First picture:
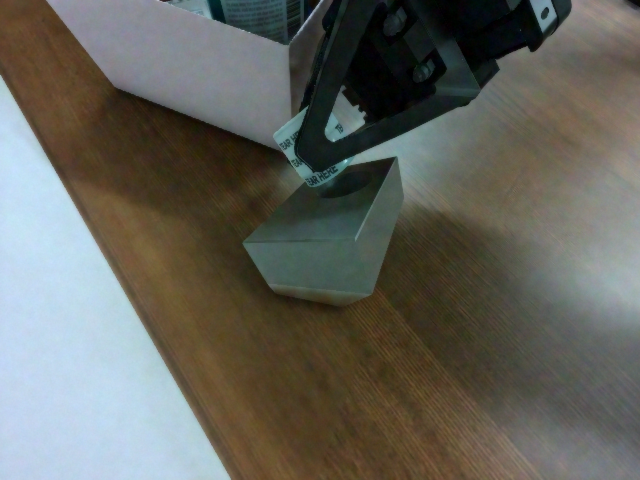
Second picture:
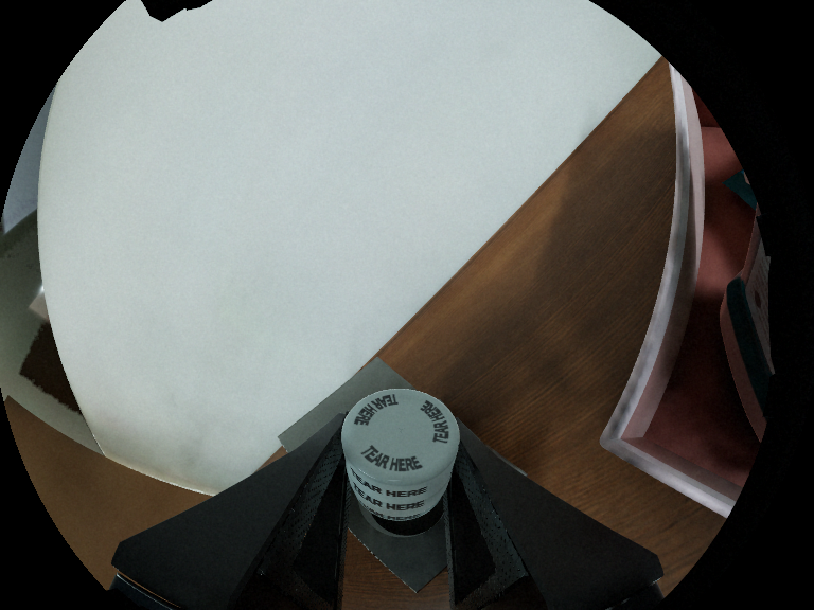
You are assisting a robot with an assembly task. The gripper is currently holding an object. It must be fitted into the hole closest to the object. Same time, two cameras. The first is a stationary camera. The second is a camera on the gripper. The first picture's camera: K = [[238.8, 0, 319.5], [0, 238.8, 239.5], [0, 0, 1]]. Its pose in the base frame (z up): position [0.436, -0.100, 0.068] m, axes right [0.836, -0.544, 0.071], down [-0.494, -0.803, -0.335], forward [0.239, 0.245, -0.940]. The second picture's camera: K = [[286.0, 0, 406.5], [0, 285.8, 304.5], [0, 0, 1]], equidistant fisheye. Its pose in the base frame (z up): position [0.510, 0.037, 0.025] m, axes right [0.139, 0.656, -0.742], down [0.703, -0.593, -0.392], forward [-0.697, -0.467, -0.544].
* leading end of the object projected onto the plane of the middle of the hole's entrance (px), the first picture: [337, 187]
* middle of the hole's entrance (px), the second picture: [402, 494]

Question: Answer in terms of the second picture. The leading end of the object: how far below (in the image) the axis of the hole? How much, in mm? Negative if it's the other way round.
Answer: -4.4
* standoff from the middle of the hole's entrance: 10.6 mm
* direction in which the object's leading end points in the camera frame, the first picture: [0.58, 0.70, 0.42]
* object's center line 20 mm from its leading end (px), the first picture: [310, 138]

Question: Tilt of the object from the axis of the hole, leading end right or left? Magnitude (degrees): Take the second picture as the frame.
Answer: 7° left
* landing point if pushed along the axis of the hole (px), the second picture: [401, 483]
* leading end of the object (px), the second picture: [398, 479]
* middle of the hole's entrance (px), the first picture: [344, 183]
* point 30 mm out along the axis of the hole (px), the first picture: [328, 130]

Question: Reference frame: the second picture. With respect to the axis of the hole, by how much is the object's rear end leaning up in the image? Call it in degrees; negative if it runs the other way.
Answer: +15
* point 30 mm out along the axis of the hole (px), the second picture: [392, 483]
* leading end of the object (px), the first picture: [332, 169]

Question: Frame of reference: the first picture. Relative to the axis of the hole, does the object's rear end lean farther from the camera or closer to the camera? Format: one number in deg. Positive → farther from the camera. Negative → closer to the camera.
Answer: +2

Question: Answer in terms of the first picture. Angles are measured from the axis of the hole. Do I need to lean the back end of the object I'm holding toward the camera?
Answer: Yes.
